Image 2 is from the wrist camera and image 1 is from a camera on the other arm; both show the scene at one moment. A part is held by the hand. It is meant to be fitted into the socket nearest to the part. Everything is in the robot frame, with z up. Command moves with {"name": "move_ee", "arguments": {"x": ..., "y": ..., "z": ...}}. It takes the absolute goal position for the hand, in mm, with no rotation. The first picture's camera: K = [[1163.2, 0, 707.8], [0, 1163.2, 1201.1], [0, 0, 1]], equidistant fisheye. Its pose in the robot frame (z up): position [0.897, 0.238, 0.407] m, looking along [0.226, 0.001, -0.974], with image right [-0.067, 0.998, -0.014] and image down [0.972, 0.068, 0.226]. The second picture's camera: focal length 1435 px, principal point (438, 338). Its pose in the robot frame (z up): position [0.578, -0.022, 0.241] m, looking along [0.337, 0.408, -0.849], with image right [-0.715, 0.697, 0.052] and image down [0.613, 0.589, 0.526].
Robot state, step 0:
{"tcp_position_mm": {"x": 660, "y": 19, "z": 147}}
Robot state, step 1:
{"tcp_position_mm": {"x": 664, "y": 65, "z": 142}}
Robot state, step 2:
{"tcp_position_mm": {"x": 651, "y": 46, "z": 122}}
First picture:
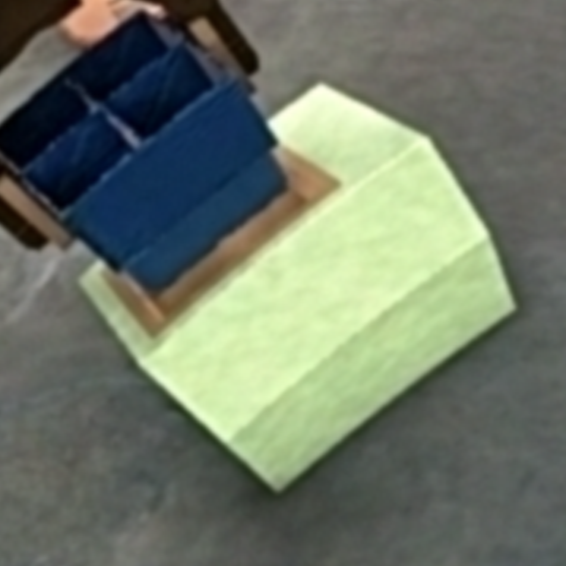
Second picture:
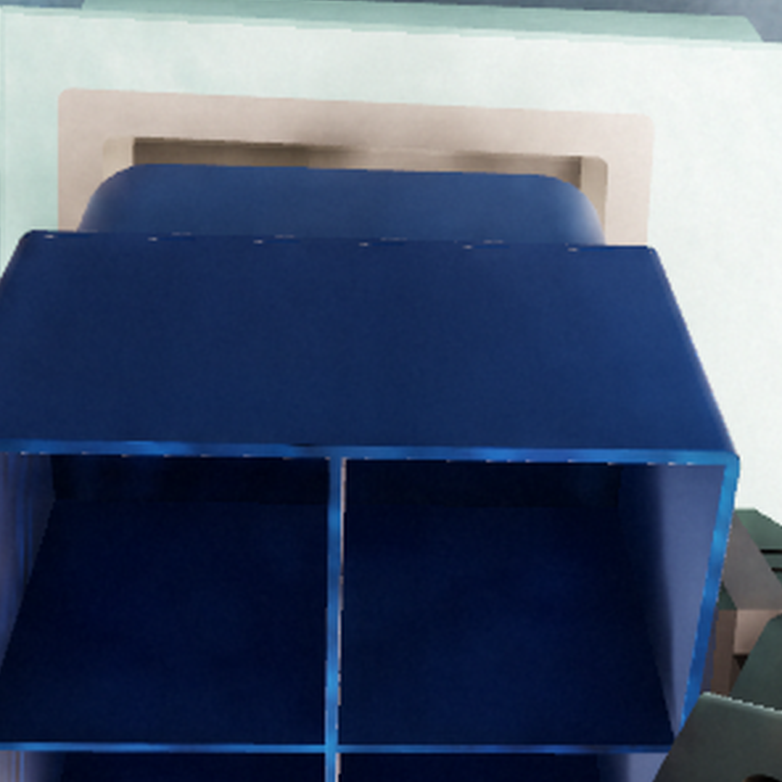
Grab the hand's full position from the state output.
{"x": 651, "y": 46, "z": 122}
